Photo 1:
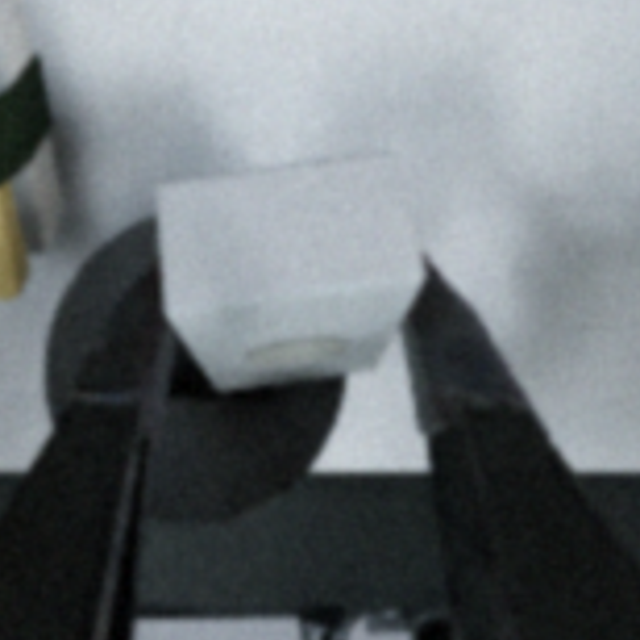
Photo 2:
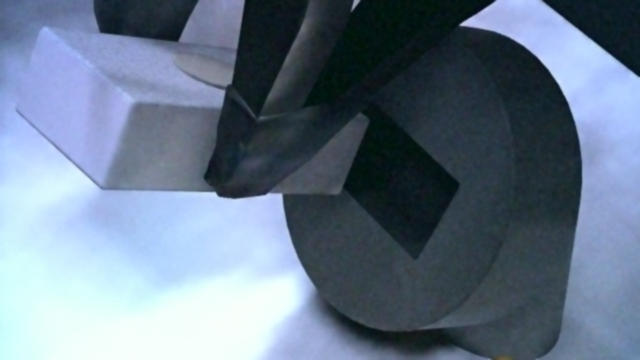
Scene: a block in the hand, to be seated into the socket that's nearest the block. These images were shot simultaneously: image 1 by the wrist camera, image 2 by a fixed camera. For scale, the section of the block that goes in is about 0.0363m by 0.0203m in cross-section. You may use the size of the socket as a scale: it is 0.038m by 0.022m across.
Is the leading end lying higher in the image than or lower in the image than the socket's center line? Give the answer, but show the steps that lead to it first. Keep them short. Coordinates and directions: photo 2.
Leading end at (308, 122), socket at (388, 174)
Gap along the axis ≈ 7.1 mm
Pushed straight in, it lands at (329, 124)
Its miss has a component of 47.5 px toward the top of the picture
Scale that way ≈ 4.21 px/mm
Offset = 47.5 / 4.21 = 11.3 mm
=> higher
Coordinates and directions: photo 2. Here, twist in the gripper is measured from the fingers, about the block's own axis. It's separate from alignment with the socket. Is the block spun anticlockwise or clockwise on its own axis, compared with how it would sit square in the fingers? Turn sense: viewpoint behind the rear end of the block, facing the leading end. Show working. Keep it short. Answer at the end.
Across its leading end, its midline runs from (293, 160) to (323, 84)
Square in the fingers, that would run from (290, 157) to (326, 87)
So it's rolled about 7° anticlockwise
=> anticlockwise
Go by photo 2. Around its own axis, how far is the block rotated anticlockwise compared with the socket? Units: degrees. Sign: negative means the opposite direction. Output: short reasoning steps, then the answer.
Across its leading end, its midline runs from (293, 160) to (323, 84)
Matched to the socket, that would run from (290, 157) to (326, 87)
So it's rolled about 7° anticlockwise
=> 7
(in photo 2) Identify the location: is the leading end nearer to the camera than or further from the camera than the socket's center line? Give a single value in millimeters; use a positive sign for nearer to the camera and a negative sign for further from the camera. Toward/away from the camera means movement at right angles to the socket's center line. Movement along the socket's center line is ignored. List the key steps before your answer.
Photo 2: leading end at (308, 122), socket at (388, 174)
Photo 1: leading end at (289, 335), socket at (194, 348)
Let g be the gap along the axis, d the offset away from photo 2's camera, and s the offset downward in photo 2
s ≈ -11.3 mm
In photo 2 it looks 19.4 mm out along the axis: 0.67 g + 0.74 d + 0.02 s = 19.4
In photo 1 it looks 19.8 mm across the axis (right is positive): 1.0 d + 0.01 s = 19.8
Solving: g = 7.3 mm, d = 19.9 mm
=> -19.9
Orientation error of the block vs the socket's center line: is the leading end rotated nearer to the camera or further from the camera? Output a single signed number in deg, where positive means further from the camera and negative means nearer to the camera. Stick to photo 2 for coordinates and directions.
0
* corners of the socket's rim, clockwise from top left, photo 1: (120, 303), (273, 302), (274, 397), (111, 398)
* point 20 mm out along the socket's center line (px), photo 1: (182, 329)
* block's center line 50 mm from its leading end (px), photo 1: (287, 269)
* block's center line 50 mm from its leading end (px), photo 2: (144, 111)
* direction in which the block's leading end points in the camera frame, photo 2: [0.70, 0.02, 0.71]
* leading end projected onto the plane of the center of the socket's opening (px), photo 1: (290, 342)
